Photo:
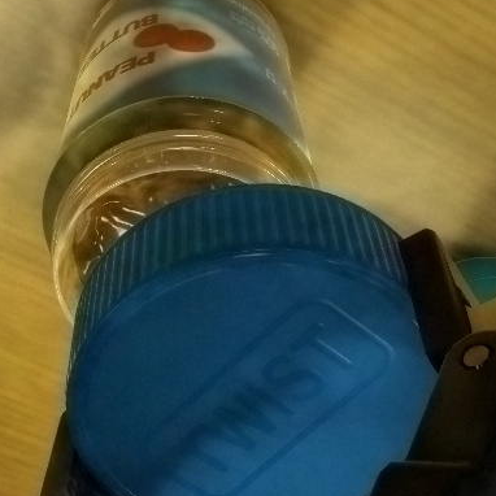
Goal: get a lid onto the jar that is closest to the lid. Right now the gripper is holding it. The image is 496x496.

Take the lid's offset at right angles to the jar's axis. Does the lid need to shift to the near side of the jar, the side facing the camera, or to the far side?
far
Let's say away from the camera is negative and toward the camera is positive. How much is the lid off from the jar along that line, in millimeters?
+14.1 mm
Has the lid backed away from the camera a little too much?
No
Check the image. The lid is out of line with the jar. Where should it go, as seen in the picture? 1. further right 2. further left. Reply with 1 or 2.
2
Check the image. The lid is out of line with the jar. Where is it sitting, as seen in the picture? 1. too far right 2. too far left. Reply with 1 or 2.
1
